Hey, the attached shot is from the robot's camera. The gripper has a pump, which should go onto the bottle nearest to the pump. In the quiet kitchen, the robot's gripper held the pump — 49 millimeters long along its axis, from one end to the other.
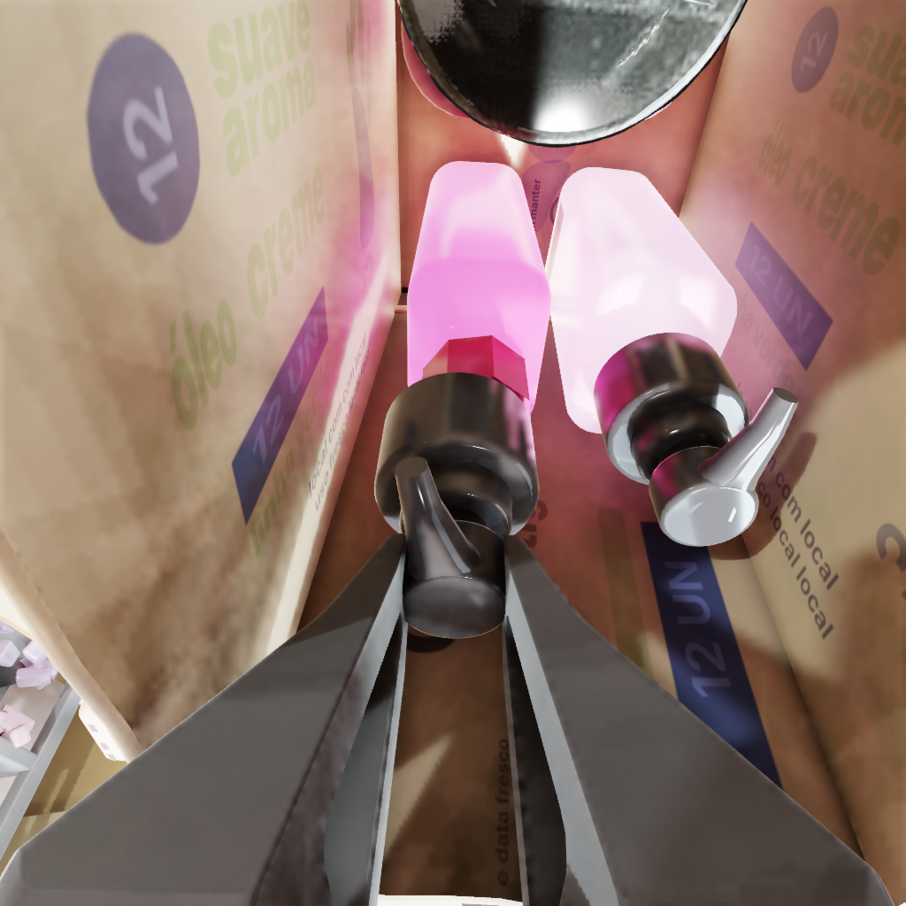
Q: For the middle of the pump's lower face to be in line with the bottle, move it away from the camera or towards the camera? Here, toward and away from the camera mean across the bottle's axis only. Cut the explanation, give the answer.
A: Away

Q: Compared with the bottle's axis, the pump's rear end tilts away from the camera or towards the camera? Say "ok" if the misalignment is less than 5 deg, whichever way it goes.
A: ok
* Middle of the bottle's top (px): (475, 423)
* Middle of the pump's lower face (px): (457, 433)
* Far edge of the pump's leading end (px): (457, 486)
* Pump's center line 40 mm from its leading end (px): (454, 568)
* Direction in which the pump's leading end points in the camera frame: [0.02, -0.66, 0.75]
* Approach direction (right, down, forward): [0.02, -0.66, 0.75]
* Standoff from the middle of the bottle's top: 9 mm
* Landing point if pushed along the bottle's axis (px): (458, 412)
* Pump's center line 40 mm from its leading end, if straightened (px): (453, 567)
